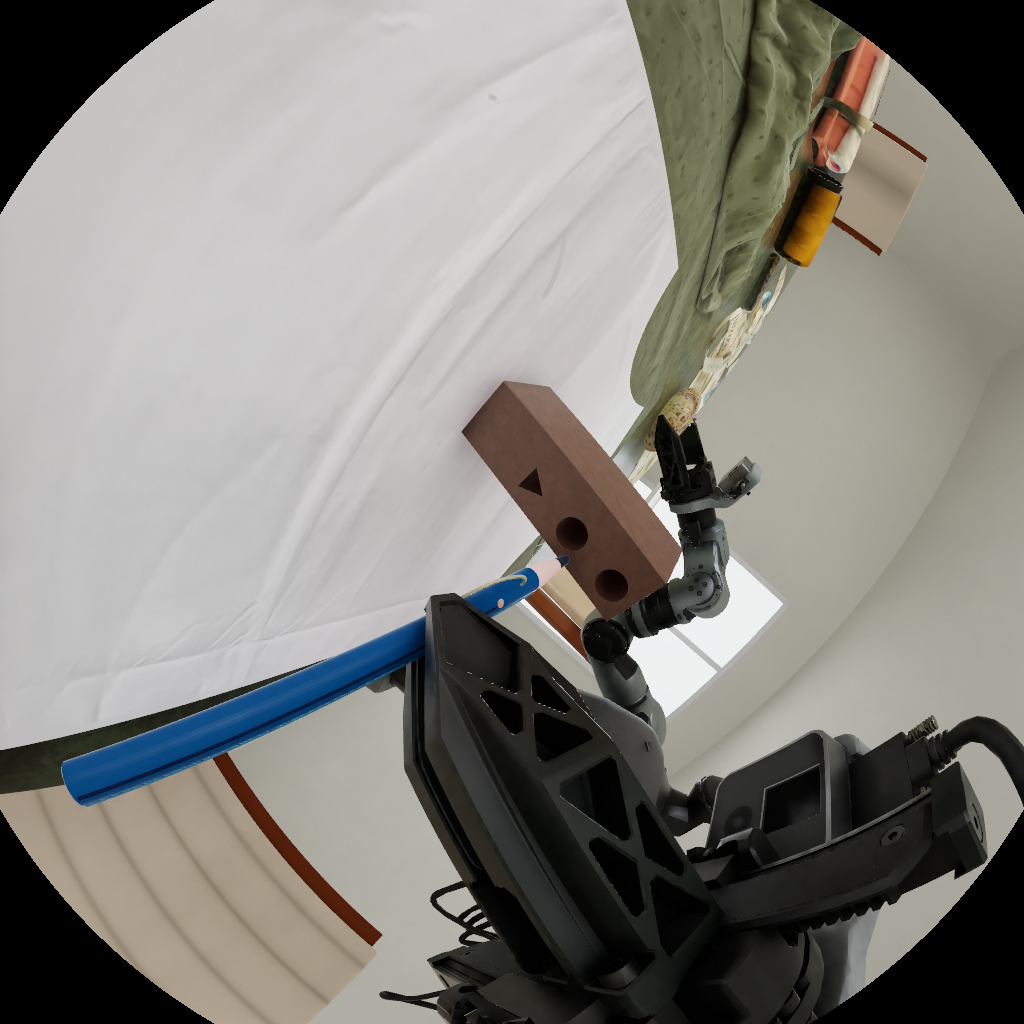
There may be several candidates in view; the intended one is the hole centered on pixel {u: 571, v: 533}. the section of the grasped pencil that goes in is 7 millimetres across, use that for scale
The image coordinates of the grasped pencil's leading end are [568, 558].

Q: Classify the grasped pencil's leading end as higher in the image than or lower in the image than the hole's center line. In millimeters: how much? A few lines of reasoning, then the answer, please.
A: Leading end at [568, 558], hole at [571, 533]
Gap along the axis ≈ 1.1 mm
Pushed straight in, it lands at [569, 557]
Its miss has a component of 23.2 px toward the bottom of the picture
Scale that way ≈ 3.06 px/mm
Offset = 23.2 / 3.06 = 7.6 mm
Answer: lower, 7.6 mm
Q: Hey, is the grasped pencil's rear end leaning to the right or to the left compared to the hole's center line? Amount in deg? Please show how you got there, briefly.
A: Leading end at [568, 558]
50 mm back along its center line: [453, 619]
If it were straight, that would be at [473, 628]
The difference has a component of 21.2 px to the left
At about 3.91 px/mm, that's 21.2 / 3.91 = 5.4 mm
Its rear end leans asin(5.4 / 50) = 6° that way, so its leading end points to the right
Answer: left, 6°
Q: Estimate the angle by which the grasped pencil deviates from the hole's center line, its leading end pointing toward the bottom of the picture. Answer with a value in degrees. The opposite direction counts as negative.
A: 1
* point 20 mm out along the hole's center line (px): [542, 553]
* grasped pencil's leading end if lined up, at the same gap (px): [570, 534]
